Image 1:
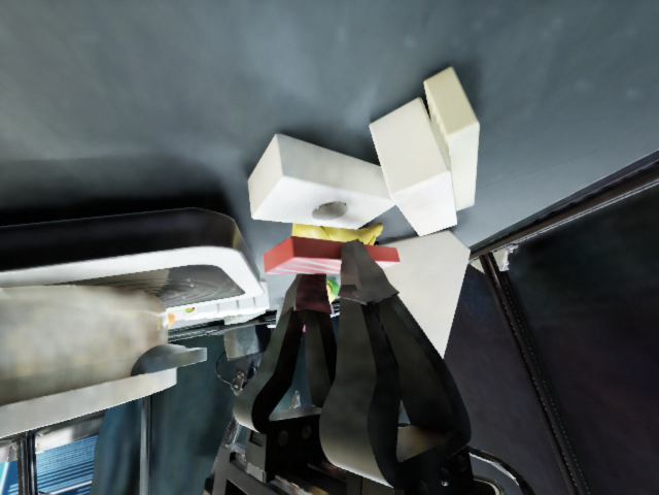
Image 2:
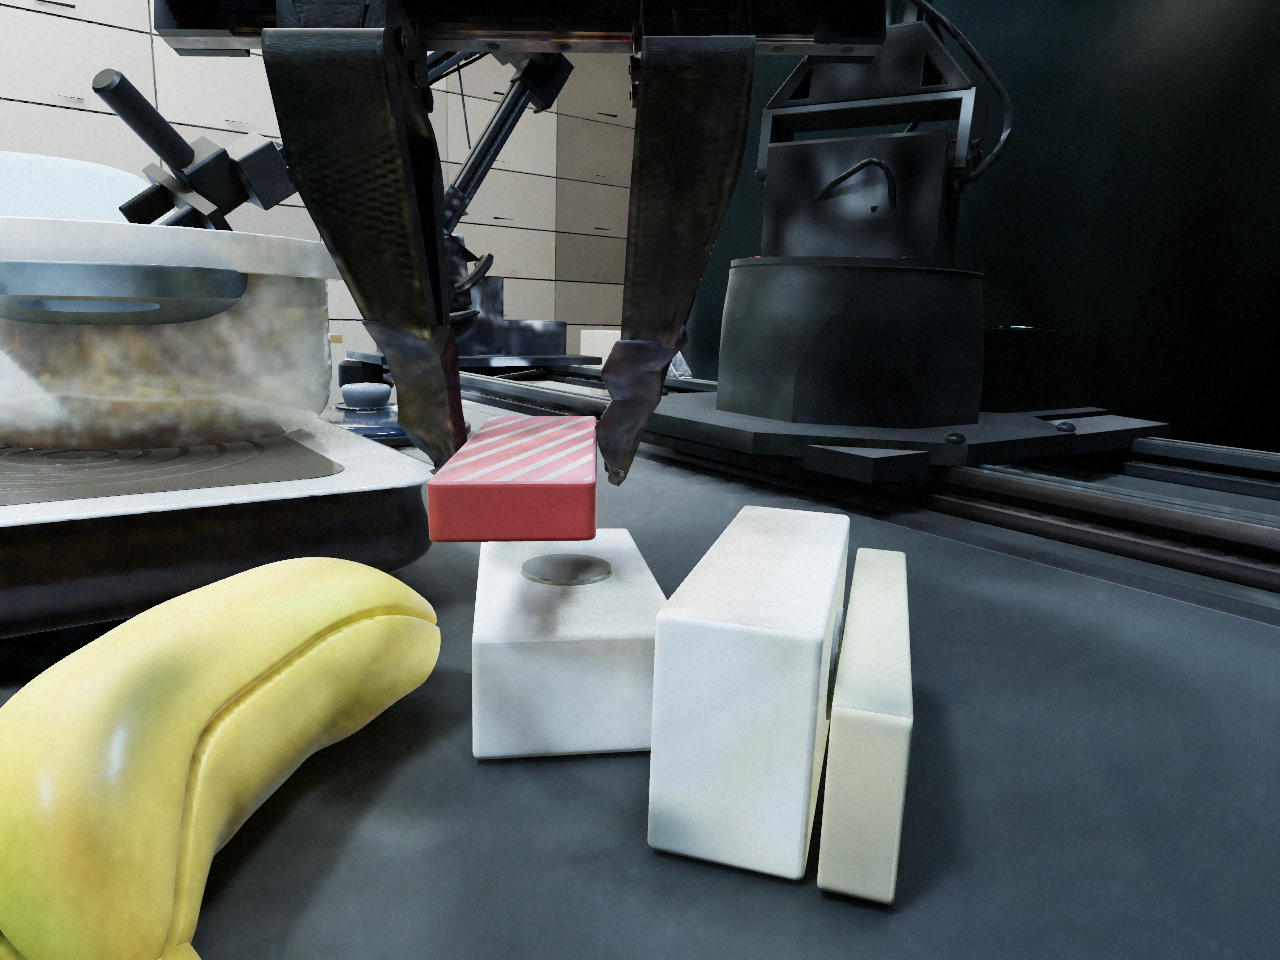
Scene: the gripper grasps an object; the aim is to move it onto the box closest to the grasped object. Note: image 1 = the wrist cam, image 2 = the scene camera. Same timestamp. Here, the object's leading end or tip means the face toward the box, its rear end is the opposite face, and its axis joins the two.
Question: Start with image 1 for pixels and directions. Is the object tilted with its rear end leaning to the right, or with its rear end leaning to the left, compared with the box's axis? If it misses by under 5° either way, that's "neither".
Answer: neither
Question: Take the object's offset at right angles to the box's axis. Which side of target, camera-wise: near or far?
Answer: Far.
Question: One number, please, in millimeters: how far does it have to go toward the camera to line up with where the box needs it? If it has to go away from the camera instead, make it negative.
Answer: +9.8 mm
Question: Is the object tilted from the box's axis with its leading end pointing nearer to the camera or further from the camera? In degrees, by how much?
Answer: nearer, 1.4°
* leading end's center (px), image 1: [338, 250]
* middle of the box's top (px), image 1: [330, 212]
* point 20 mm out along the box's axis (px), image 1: [338, 249]
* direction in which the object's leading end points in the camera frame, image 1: [-0.17, -0.94, 0.28]
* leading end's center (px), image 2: [531, 488]
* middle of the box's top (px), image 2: [567, 566]
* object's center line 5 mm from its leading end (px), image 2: [531, 463]
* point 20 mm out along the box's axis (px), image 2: [569, 470]
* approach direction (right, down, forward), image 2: [-0.03, 0.98, 0.20]
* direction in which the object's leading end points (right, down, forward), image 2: [0.00, 0.98, 0.20]
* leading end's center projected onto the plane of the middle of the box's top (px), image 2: [531, 576]
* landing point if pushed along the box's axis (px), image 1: [331, 220]
